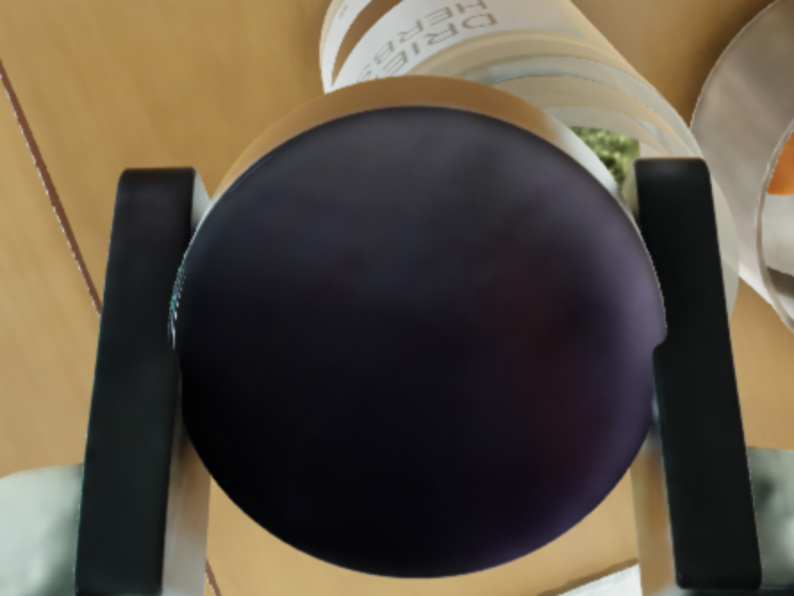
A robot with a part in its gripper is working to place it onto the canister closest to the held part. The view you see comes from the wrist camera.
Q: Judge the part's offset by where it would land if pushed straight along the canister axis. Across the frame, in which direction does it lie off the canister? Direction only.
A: left
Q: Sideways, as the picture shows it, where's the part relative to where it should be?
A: Too far left
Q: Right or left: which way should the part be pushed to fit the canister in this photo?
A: It should be pushed to the right.
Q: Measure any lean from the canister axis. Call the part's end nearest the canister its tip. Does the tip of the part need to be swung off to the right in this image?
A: No.
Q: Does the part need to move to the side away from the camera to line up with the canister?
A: Yes
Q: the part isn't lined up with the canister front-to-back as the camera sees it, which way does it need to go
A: back, away from the camera
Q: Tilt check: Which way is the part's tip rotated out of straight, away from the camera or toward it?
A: The tip is rotated 6° away from the camera.
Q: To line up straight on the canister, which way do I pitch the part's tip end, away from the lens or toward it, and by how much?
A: Toward the lens, 6°
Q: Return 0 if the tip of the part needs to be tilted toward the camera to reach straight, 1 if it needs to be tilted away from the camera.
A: 0
